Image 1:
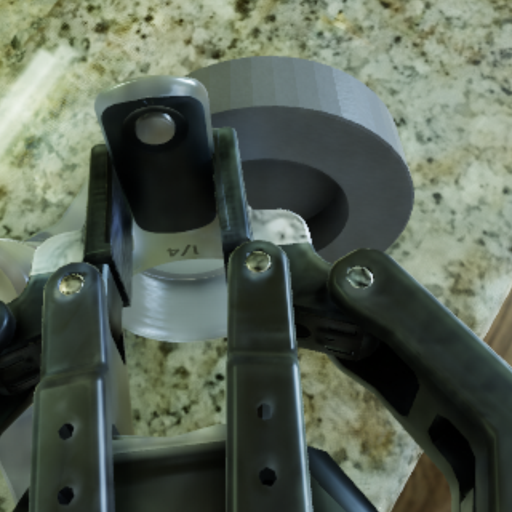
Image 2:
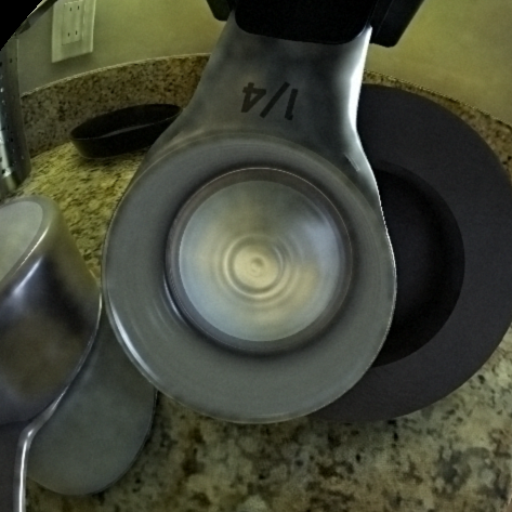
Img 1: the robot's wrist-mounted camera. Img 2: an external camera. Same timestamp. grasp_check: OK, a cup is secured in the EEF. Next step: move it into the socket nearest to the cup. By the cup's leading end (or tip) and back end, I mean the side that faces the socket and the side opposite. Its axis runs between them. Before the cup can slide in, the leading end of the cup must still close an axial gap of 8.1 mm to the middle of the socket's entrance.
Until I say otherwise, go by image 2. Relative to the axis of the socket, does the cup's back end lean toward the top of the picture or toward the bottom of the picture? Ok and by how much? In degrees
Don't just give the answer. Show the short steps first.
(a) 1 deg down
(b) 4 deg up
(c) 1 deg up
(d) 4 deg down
Leading end at [256, 265]
20 mm back along its center line: [240, 290]
If it were straight, that would be at [231, 284]
The difference has a component of 6.6 px toward the bottom of the picture
At about 4.97 px/mm, that's 6.6 / 4.97 = 1.3 mm
Its back end leans asin(1.3 / 20) = 4° that way, so its leading end points toward the top of the picture
=> d
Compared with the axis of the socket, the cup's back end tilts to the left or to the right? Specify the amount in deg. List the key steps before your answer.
Leading end at [256, 265]
20 mm back along its center line: [240, 290]
If it were straight, that would be at [231, 284]
The difference has a component of 8.1 px to the right
At about 4.69 px/mm, that's 8.1 / 4.69 = 1.7 mm
Its back end leans asin(1.7 / 20) = 5° that way, so its leading end points to the left
=> right, 5 deg
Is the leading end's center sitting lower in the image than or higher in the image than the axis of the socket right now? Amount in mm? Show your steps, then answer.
Leading end at [256, 265], socket at [359, 270]
Gap along the axis ≈ 8.1 mm
Pushed straight in, it lands at [263, 259]
Its miss has a component of 13.5 px toward the top of the picture
Scale that way ≈ 3.53 px/mm
Offset = 13.5 / 3.53 = 3.8 mm
=> higher, 3.8 mm
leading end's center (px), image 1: [190, 241]
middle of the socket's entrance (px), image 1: [263, 217]
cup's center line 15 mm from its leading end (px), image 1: [193, 277]
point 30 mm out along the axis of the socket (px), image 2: [369, 301]
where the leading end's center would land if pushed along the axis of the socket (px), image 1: [191, 224]
